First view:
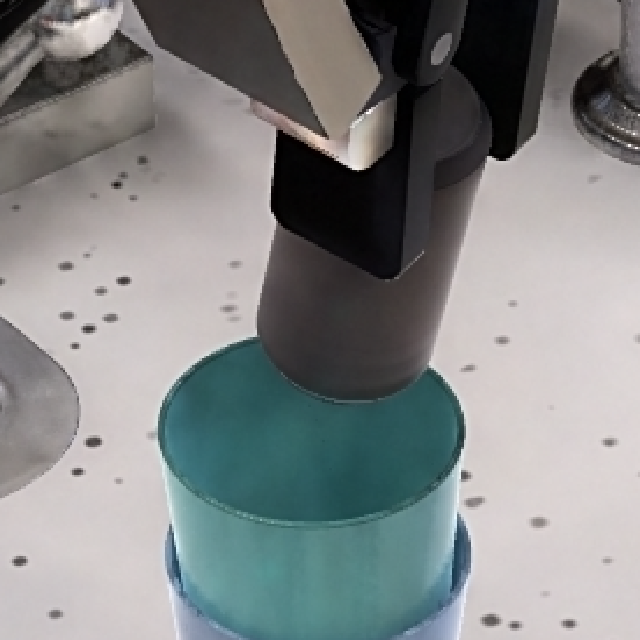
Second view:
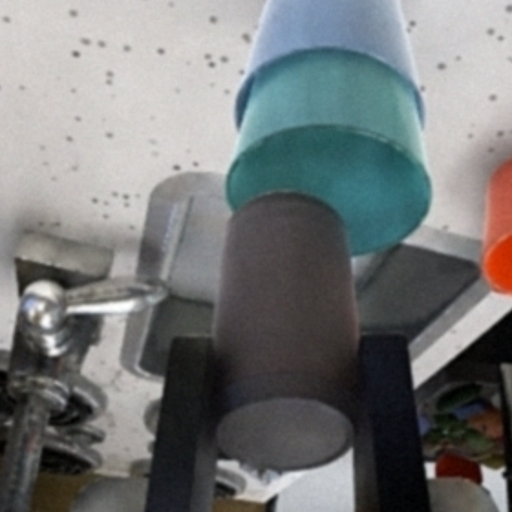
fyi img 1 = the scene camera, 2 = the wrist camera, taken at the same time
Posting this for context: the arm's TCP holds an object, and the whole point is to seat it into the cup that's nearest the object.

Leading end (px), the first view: [341, 346]
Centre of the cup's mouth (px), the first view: [312, 426]
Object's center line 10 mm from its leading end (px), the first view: [352, 304]
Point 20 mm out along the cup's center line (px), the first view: [311, 323]
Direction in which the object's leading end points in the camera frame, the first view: [-0.18, 0.62, 0.77]
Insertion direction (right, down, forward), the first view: [-0.01, 0.77, 0.64]
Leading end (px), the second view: [285, 231]
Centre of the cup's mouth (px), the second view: [328, 198]
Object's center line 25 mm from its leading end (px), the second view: [285, 313]
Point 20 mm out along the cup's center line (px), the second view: [324, 271]
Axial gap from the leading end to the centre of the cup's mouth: 10 mm
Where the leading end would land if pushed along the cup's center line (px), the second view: [289, 198]
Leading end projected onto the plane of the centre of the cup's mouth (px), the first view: [341, 395]
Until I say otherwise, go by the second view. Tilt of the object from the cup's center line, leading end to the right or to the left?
Left
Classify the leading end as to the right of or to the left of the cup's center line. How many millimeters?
9 mm left
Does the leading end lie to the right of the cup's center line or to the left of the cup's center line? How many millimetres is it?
9 mm left
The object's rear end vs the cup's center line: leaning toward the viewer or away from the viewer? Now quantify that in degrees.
14° toward
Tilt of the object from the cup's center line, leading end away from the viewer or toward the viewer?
Away
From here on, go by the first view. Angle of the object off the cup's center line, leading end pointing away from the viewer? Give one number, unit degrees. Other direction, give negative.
12
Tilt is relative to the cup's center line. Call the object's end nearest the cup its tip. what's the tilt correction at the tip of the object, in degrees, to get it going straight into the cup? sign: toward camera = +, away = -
+12°
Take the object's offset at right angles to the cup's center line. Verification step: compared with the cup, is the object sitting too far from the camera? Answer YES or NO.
YES
